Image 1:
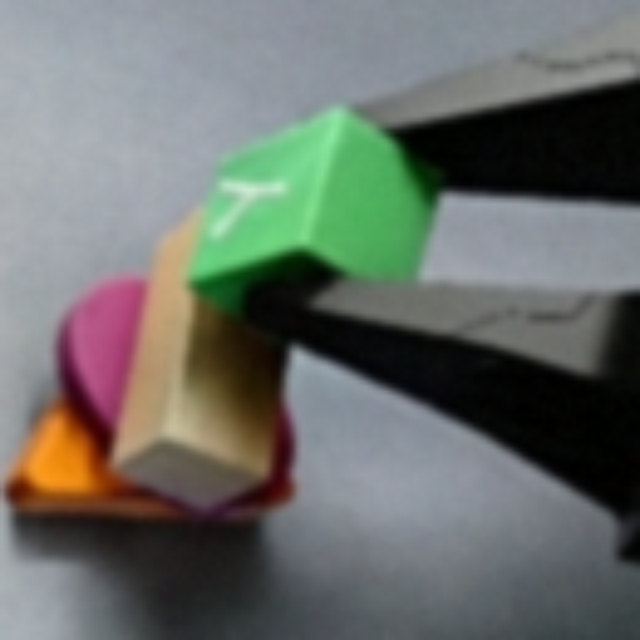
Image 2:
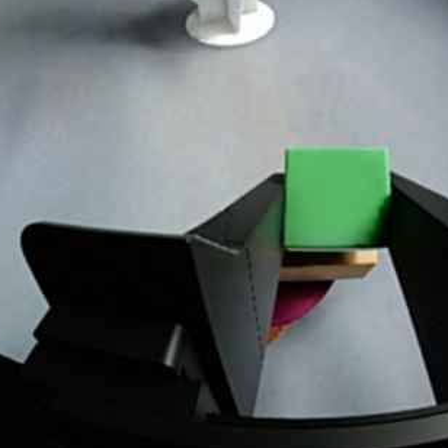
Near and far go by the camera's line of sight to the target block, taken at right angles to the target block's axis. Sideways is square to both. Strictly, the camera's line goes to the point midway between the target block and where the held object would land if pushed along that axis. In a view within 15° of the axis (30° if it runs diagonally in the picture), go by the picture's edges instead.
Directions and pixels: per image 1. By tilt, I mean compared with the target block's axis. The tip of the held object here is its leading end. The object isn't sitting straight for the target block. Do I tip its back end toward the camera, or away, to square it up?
Toward

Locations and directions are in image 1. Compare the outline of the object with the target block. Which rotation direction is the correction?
Counterclockwise

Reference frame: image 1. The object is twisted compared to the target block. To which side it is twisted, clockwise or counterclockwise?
Clockwise

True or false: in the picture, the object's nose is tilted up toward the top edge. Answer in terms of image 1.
True

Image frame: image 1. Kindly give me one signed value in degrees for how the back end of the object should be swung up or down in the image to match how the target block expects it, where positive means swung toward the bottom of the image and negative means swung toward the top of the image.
-17°

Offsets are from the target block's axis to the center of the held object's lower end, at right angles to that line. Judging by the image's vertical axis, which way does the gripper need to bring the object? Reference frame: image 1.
Down
